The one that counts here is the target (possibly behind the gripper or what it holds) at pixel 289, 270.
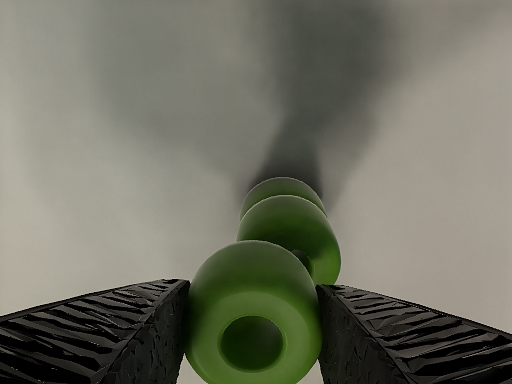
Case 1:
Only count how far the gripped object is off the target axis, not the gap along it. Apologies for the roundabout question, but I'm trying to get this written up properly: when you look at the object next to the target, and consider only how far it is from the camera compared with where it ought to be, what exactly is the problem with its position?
It's too close to the camera

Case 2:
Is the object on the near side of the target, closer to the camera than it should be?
Yes

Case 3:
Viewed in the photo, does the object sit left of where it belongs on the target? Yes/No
Yes

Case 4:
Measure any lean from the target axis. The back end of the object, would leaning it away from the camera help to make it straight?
Yes
